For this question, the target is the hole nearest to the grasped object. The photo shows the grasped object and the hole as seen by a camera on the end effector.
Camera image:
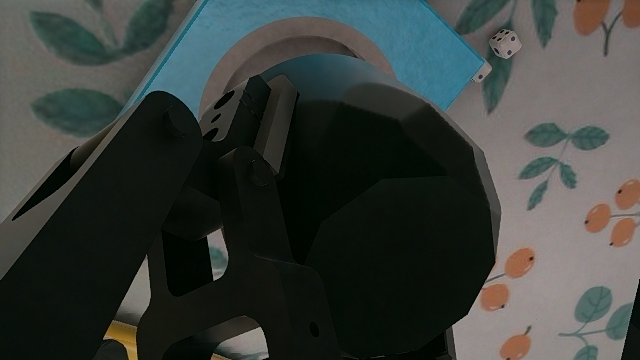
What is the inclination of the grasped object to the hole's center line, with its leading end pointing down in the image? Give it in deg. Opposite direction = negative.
+1
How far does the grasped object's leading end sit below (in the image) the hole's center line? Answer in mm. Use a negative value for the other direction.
-3
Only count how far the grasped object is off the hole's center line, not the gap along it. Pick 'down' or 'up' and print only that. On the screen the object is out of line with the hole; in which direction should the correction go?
down
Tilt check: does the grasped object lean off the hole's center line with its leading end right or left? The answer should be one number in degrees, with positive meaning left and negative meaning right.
+1
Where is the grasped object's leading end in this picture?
(320, 166)
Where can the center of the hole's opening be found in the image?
(304, 125)
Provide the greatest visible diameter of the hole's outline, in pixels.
174 px
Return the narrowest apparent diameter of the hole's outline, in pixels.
162 px
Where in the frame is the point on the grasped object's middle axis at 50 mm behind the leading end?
(373, 236)
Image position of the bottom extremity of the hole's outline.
(305, 202)
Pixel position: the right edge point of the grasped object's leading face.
(421, 155)
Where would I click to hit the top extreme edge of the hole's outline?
(303, 35)
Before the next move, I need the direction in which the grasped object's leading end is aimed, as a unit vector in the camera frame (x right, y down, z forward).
[-0.28, -0.39, 0.88]
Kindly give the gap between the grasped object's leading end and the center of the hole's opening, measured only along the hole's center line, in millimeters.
54 mm
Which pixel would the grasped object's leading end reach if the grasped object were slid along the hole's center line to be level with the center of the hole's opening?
(288, 119)
